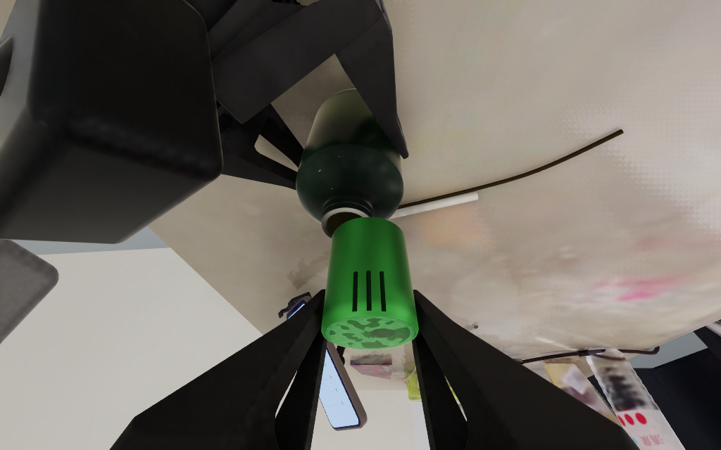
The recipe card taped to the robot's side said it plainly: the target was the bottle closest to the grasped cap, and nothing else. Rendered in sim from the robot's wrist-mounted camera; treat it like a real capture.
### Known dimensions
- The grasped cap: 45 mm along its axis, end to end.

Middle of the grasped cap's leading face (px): (368, 242)
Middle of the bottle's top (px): (346, 227)
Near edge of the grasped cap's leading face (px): (370, 216)
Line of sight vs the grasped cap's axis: 50°
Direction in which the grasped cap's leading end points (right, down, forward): [0.01, -0.72, 0.69]
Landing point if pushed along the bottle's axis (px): (368, 237)
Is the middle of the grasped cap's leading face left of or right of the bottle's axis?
Right
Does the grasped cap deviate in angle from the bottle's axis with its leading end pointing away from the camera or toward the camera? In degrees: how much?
Away, 1°
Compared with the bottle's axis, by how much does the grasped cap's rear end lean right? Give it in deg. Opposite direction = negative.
+1
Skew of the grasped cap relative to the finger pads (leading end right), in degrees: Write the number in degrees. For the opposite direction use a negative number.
0
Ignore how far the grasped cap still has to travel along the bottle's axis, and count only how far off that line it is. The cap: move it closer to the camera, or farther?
Closer
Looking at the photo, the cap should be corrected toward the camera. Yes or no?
Yes
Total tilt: 1°
